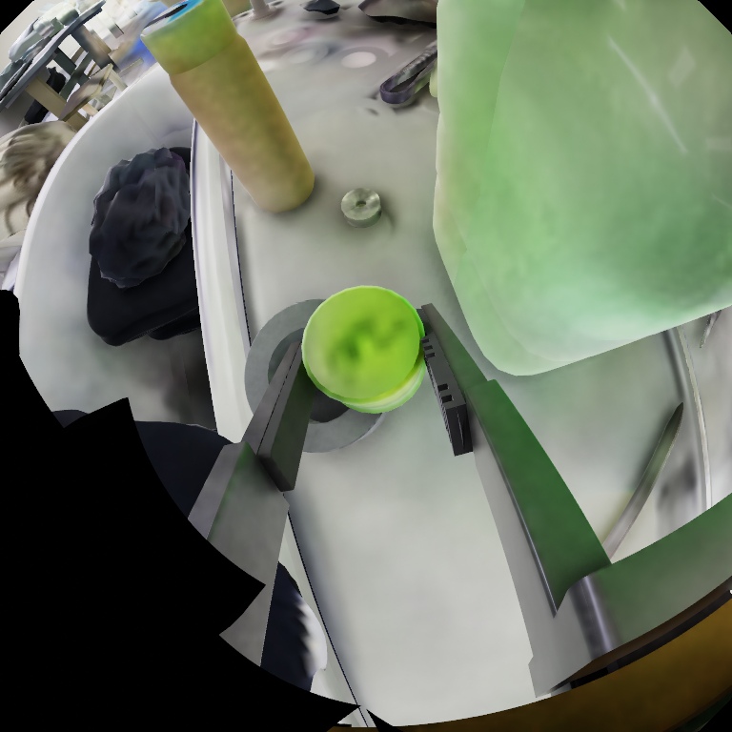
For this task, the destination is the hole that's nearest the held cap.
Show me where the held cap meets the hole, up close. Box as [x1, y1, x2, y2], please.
[150, 140, 510, 500]
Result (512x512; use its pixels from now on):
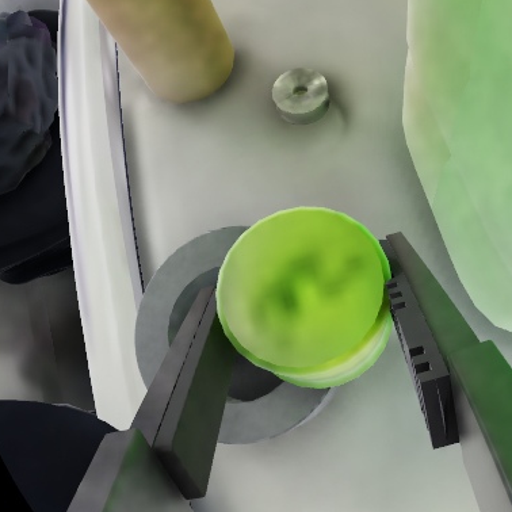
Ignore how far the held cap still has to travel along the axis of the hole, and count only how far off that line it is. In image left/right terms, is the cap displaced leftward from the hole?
No
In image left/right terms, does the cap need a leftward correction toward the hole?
Yes
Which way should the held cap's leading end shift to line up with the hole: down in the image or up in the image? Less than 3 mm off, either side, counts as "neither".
Down
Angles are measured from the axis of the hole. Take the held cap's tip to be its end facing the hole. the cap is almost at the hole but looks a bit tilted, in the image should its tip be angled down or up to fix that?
its tip should be angled up.
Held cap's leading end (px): (318, 314)
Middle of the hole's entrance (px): (232, 332)
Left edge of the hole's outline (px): (167, 333)
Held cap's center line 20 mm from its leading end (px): (302, 295)
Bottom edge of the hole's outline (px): (231, 404)
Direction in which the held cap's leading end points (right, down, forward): [0.19, 0.19, 0.96]
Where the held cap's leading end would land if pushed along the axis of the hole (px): (320, 316)
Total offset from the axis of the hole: 24 mm
